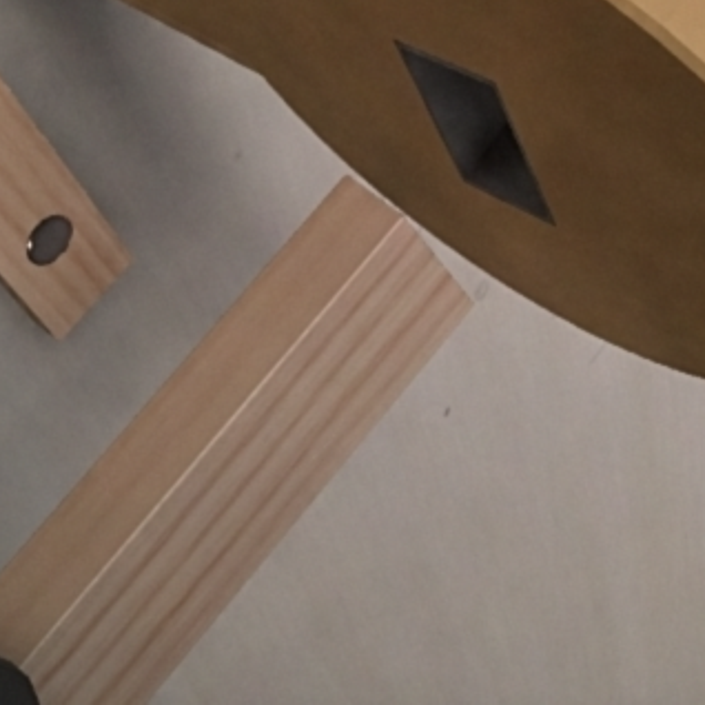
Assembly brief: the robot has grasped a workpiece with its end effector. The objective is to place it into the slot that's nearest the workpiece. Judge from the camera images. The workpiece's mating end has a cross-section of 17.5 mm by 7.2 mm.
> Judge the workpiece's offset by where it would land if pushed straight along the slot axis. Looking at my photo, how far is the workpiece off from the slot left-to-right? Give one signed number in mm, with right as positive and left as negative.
+1.0 mm

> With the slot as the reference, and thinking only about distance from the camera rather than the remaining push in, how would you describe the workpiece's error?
Further from the camera than the target

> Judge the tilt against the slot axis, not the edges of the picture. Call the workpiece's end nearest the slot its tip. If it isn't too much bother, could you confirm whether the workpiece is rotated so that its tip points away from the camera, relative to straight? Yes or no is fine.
No

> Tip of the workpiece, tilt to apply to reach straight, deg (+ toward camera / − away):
-8°

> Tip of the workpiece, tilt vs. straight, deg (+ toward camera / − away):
8°

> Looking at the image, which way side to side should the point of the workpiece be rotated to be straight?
Left

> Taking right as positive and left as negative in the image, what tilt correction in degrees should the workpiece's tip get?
-3°
